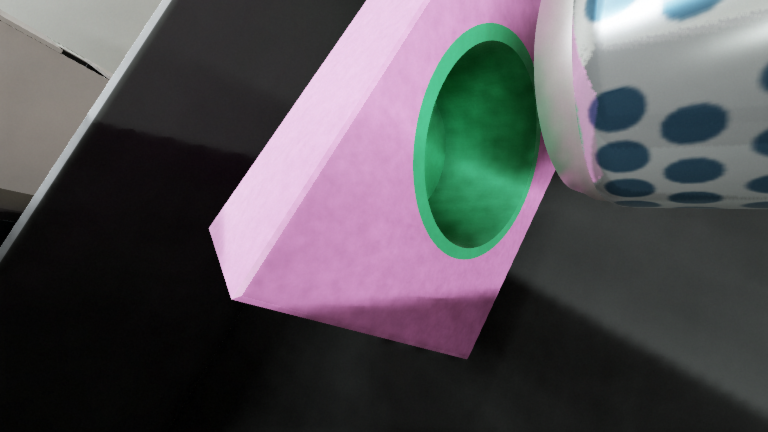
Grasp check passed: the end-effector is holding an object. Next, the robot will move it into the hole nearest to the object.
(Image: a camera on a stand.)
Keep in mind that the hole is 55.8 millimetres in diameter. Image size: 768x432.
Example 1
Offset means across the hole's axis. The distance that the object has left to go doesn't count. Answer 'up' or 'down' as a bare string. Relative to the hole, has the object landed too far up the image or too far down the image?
up

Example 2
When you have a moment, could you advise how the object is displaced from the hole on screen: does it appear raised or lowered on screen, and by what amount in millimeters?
Raised, 14.8 mm

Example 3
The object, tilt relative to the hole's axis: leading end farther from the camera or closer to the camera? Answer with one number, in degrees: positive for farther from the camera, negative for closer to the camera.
0

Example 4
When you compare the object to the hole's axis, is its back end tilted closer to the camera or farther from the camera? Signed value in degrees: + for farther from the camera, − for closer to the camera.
0
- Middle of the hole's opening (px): (492, 155)
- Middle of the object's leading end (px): (577, 87)
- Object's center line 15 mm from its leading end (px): (681, 56)
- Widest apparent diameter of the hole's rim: 209 px
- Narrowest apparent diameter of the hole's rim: 108 px
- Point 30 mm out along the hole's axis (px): (636, 159)
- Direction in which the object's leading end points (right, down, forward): [-0.59, -0.04, 0.80]

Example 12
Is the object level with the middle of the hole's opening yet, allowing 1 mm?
No
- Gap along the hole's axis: 17.2 mm
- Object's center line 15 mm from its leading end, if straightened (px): (679, 73)
